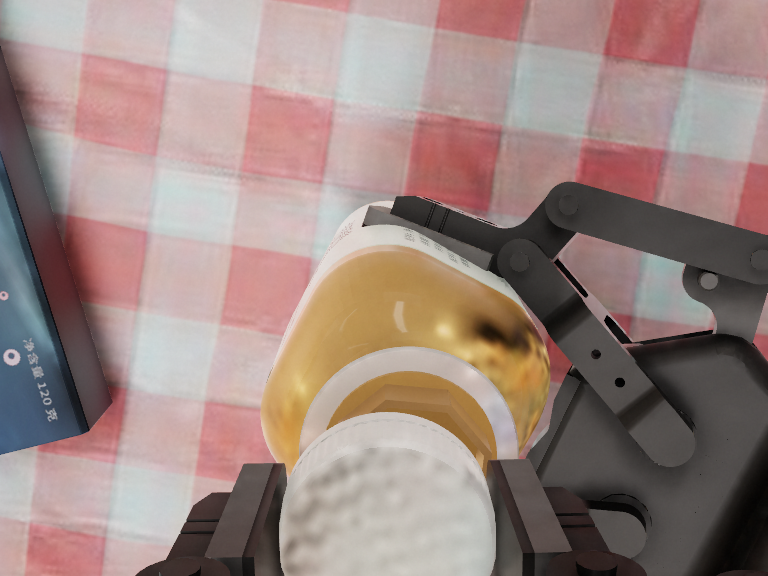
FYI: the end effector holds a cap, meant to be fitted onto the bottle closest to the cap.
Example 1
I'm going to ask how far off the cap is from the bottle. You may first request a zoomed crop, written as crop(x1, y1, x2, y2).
crop(190, 176, 590, 576)
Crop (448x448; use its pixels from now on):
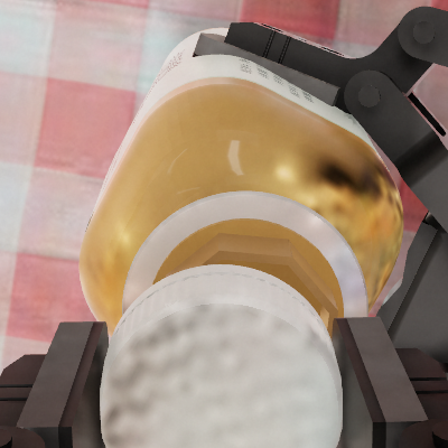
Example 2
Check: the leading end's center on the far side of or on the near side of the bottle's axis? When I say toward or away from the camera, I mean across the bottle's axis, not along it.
Far side
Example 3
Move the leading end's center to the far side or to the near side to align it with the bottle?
Near side
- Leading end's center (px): (220, 374)
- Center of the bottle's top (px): (246, 337)
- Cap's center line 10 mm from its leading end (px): (221, 403)
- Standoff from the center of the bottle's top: 7.2 mm
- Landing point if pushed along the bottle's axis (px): (220, 355)
